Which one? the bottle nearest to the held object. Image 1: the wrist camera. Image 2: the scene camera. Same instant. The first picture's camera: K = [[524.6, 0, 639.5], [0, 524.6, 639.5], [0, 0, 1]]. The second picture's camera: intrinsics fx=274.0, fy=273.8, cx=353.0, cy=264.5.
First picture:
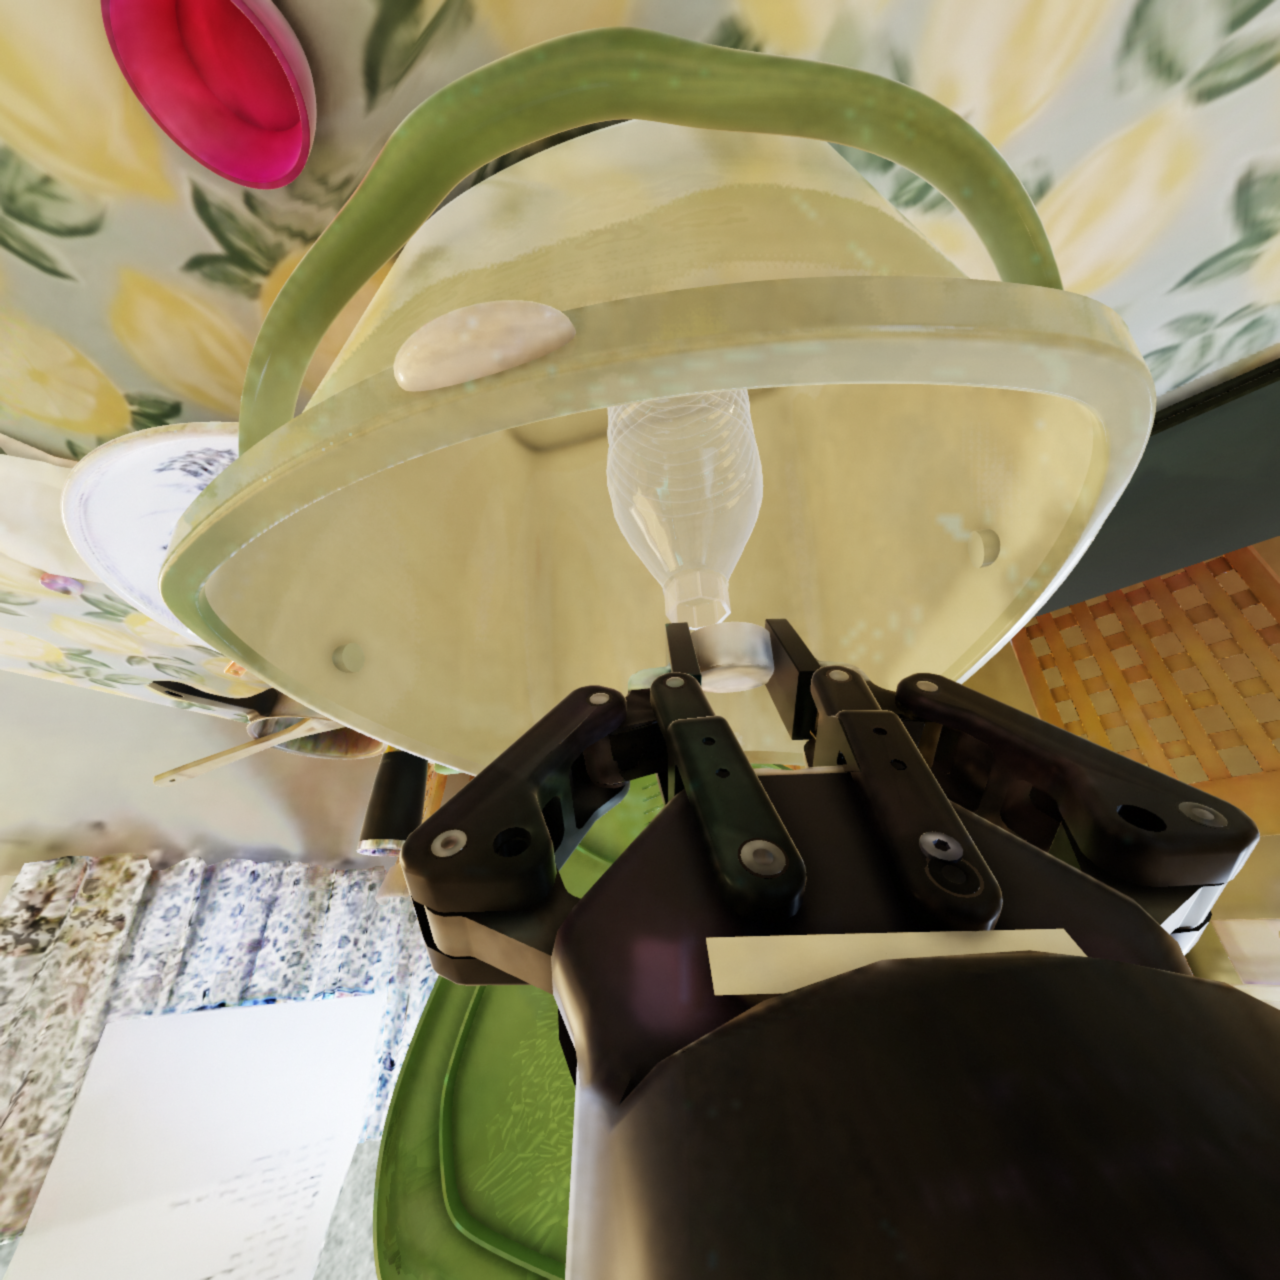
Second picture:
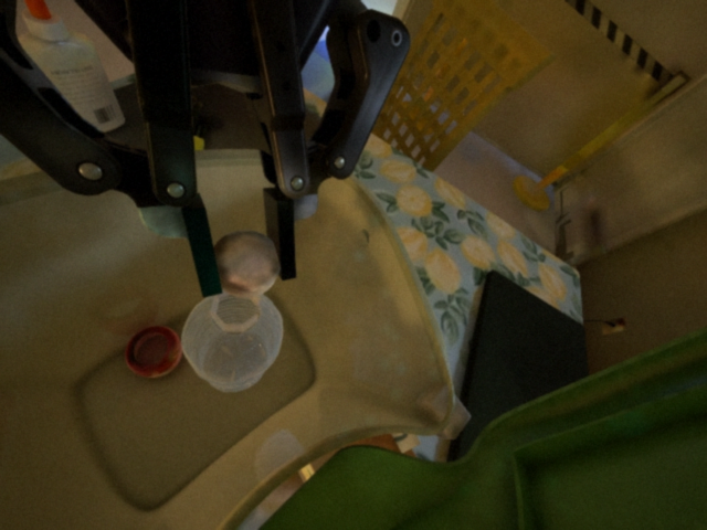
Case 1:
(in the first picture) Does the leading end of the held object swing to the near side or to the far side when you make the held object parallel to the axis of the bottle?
far side

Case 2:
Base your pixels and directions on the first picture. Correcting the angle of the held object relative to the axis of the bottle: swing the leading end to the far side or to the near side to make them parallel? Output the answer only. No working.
far side

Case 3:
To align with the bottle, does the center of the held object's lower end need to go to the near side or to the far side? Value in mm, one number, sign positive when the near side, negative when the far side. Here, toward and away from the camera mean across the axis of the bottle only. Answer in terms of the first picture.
-9.4

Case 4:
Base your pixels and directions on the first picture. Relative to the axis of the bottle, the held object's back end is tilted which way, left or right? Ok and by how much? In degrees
left, 1°
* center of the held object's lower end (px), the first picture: [726, 638]
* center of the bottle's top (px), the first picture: [698, 613]
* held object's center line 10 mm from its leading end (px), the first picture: [729, 668]
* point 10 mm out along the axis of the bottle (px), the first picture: [700, 638]
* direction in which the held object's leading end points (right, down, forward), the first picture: [-0.03, -0.92, 0.40]
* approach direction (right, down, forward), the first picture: [-0.03, -0.87, 0.49]
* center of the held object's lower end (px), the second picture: [246, 269]
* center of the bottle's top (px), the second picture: [236, 305]
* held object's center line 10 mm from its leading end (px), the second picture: [247, 261]
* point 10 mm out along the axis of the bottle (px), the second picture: [236, 298]
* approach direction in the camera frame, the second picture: [-0.35, 0.45, 0.83]
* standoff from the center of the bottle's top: 16.6 mm
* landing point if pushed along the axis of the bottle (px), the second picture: [245, 283]
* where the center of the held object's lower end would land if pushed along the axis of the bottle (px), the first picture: [720, 596]
